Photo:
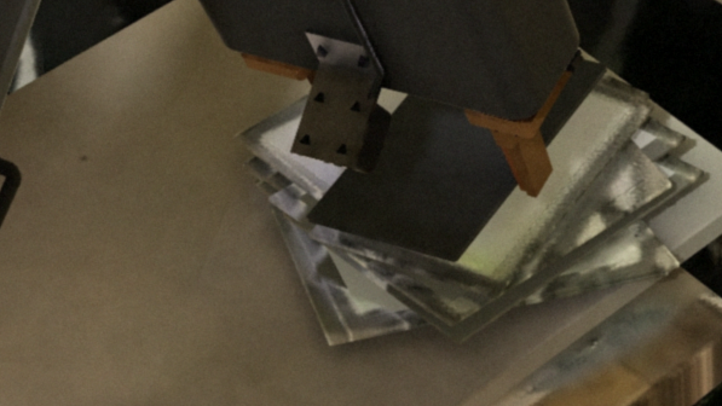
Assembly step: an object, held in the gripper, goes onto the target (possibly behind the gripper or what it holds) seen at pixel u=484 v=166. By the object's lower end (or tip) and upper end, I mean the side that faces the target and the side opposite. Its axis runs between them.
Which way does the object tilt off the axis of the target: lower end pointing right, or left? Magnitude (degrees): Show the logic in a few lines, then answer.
Lower end at [459, 145]
10 mm back along its center line: [454, 125]
If it were straight, that would be at [457, 126]
The difference has a component of 3.2 px left
At about 2.65 px/mm, that's 3.2 / 2.65 = 1.2 mm
Its upper end leans asin(1.2 / 10) = 7° that way, so its lower end points right
Answer: Right, 7°
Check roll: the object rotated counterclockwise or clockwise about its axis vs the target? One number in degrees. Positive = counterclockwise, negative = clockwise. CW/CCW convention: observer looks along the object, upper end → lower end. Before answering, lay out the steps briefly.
Across its lower end, its midline runs from [386, 126] to [534, 164]
Matched to the target, that would run from [386, 126] to [534, 164]
So it's rolled about 0°
Answer: 0
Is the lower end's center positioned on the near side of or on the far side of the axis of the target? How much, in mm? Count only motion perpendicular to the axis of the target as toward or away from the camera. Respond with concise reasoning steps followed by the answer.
Lower end at [459, 145], target at [484, 166]
Gap along the axis ≈ 24.9 mm
Pushed straight on, it lands at [464, 191]
Its miss has a component of 22.9 px to the near side
Scale that way ≈ 1.8 px/mm
Offset = 22.9 / 1.8 = 12.7 mm
Answer: Near side, 12.7 mm
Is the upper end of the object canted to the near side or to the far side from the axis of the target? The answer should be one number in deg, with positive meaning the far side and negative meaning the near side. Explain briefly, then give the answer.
Lower end at [459, 145]
10 mm back along its center line: [454, 125]
If it were straight, that would be at [457, 126]
The difference has a component of 1.1 px to the far side
At about 1.81 px/mm, that's 1.1 / 1.81 = 0.6 mm
Its upper end leans asin(0.6 / 10) = 3° that way, so its lower end points to the near side
Answer: 3
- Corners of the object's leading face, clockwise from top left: [462, 35], [608, 70], [456, 263], [307, 222]
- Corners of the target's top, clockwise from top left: [472, 39], [656, 102], [497, 304], [307, 232]
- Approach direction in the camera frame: [0.09, 0.71, 0.70]
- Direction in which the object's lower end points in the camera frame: [0.21, 0.73, 0.65]
